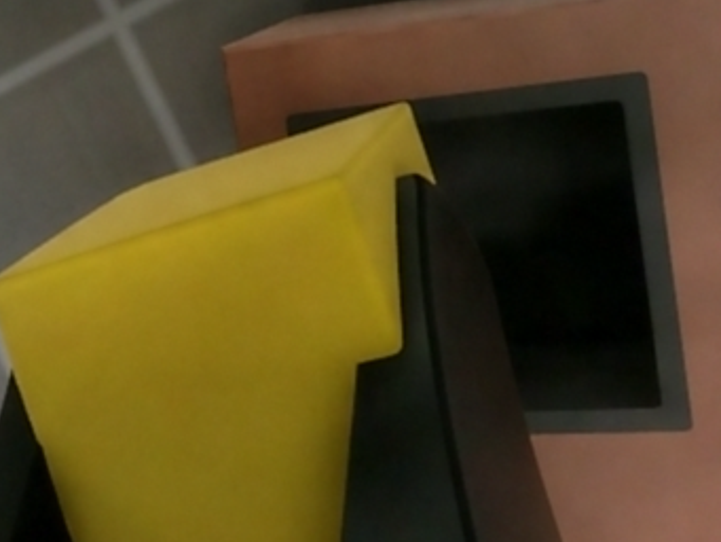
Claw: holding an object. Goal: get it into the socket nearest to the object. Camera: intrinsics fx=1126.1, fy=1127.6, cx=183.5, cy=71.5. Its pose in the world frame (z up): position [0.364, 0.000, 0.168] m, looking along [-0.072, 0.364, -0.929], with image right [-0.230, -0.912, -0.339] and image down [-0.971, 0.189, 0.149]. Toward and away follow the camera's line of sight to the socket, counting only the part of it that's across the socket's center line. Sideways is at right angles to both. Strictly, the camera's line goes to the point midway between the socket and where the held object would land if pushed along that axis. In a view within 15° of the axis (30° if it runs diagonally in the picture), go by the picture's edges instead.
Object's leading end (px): (311, 292)
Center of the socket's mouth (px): (479, 267)
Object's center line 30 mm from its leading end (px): (227, 405)
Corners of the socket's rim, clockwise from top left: (309, 132), (623, 99), (663, 412), (353, 415)
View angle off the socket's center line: 19°
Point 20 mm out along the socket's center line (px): (460, 329)
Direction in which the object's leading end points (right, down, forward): [0.35, -0.15, 0.93]
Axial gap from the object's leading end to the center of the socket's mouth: 11.7 mm
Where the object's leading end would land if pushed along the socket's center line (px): (334, 260)
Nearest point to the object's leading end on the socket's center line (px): (468, 301)
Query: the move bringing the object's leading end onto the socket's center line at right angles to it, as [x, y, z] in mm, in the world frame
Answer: [-3.1, -16.8, 0.0]
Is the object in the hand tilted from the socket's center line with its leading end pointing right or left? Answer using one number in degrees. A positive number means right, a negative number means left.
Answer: 1
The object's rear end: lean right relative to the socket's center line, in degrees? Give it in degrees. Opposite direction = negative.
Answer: -1
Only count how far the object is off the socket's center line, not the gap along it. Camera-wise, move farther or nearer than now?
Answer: Nearer
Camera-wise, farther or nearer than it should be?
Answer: Farther
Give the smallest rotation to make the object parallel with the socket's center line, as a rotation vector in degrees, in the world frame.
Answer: [0, 0, 0]
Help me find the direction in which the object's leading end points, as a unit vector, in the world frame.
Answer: [-0.01, -0.01, -1.00]
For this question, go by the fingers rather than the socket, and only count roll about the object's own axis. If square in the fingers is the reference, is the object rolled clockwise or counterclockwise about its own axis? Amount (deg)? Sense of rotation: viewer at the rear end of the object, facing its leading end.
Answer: 0°
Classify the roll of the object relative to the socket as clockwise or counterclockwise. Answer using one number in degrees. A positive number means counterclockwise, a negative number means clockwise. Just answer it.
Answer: 11
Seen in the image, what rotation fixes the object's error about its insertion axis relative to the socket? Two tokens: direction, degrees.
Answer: clockwise 11
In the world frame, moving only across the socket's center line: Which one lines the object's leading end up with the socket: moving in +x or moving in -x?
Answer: -x
